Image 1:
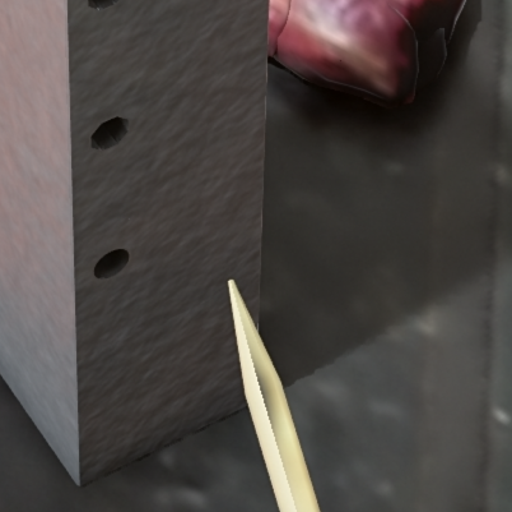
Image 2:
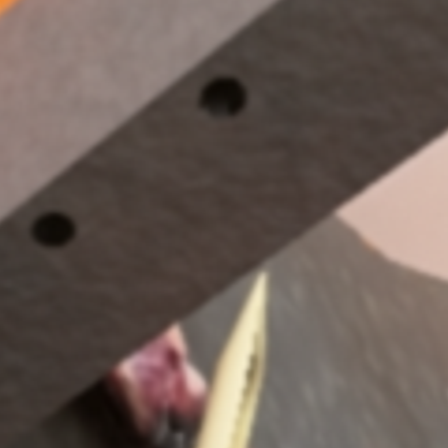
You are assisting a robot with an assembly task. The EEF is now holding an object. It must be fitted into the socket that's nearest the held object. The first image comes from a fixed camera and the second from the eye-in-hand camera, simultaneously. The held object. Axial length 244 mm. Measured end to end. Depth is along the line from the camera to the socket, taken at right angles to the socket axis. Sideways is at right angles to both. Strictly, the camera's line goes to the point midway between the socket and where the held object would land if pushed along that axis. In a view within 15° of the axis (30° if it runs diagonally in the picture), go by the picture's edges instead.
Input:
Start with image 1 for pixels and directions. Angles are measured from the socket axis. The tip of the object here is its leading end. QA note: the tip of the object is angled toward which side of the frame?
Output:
Right

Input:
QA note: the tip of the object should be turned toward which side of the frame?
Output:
Left

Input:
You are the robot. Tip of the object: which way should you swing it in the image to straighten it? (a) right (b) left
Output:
b

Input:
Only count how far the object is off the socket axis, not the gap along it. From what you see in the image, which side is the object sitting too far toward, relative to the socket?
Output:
The right

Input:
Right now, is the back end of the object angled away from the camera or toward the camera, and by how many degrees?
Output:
Away from the camera, 7 degrees

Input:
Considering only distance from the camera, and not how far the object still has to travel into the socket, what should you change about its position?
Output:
Move it closer to the camera

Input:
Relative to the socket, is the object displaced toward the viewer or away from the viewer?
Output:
Away from the viewer
